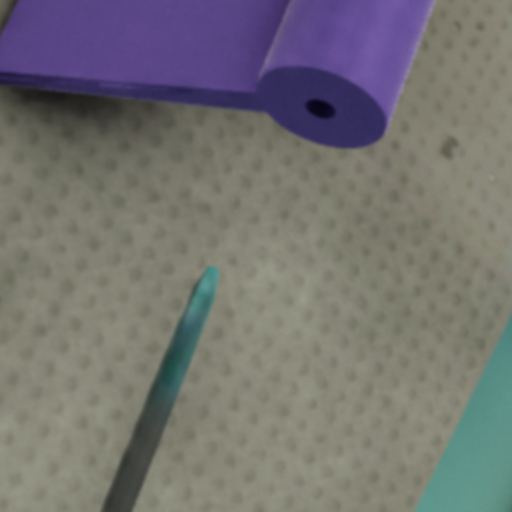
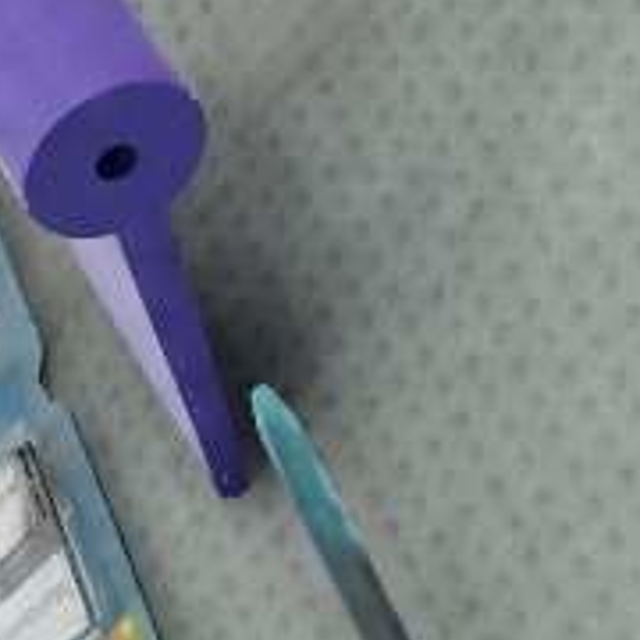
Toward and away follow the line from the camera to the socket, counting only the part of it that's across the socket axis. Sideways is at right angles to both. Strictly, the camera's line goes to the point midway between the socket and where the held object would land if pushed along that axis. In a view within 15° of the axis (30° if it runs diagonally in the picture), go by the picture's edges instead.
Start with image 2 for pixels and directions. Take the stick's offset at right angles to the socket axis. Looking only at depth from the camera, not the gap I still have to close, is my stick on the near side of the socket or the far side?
It's on the far side.

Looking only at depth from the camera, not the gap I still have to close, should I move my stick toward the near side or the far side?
Toward the near side.

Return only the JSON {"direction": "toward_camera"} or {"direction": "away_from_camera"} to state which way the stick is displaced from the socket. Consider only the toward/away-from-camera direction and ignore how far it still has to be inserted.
{"direction": "away_from_camera"}

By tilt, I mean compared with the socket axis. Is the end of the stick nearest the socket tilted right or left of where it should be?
right

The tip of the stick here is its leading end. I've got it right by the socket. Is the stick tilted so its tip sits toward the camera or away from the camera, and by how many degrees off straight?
Tip away from the camera, 4°
